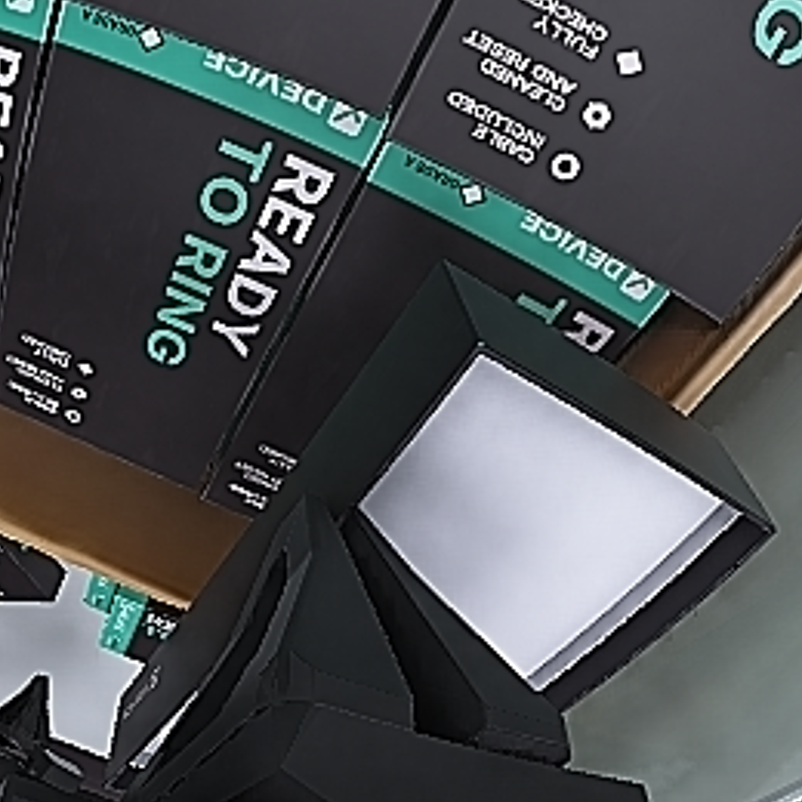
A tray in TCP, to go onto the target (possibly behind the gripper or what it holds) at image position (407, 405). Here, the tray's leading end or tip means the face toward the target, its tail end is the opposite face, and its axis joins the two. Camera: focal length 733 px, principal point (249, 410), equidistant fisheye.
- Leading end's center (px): (385, 597)
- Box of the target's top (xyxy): [198, 107, 689, 584]
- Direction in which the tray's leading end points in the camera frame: [0.05, -0.56, 0.83]
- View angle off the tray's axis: 49 degrees
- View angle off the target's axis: 41 degrees
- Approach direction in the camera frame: [0.23, -0.65, 0.72]
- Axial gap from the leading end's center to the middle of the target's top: 80.4 mm
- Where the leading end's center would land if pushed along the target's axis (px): (407, 419)
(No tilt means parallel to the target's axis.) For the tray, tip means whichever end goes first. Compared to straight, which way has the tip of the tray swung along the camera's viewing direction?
Away from the camera
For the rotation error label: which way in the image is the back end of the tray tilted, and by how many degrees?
Right, 11°
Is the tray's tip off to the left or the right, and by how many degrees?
The left, 11°
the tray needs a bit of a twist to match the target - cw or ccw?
ccw
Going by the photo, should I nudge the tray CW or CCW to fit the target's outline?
Nudge it 6° CCW.
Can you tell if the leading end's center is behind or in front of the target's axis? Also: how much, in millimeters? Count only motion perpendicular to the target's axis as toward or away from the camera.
Behind, 7.0 mm
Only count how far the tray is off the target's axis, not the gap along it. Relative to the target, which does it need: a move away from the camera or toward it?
toward
